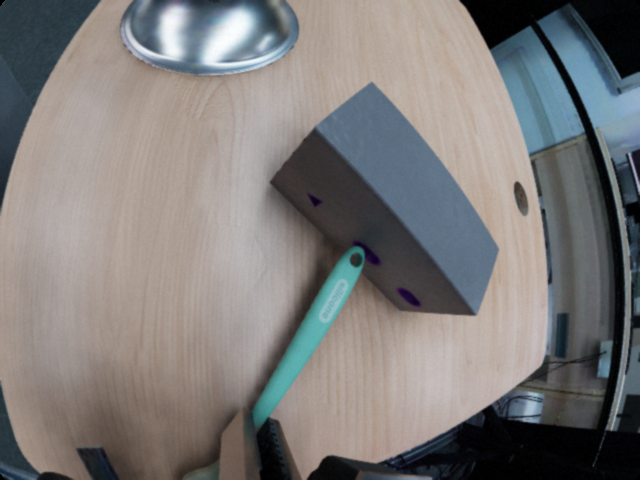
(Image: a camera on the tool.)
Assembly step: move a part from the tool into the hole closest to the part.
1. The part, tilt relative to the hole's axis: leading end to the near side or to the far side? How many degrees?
Near side, 7 degrees
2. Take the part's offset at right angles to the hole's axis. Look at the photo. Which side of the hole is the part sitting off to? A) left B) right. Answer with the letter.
A
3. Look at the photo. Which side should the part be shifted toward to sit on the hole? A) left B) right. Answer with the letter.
B
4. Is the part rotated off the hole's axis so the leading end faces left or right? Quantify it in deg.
Left, 5 degrees
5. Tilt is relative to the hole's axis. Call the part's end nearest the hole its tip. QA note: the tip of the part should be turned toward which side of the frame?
Right
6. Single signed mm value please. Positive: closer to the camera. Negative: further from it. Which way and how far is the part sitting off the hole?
2.2
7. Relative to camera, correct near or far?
Far
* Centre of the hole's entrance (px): (366,253)
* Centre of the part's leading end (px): (360,247)
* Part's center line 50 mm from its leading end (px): (313,329)
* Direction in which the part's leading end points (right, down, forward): [0.50, -0.81, 0.29]
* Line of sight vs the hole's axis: 63 degrees
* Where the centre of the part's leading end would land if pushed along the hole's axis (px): (360,247)
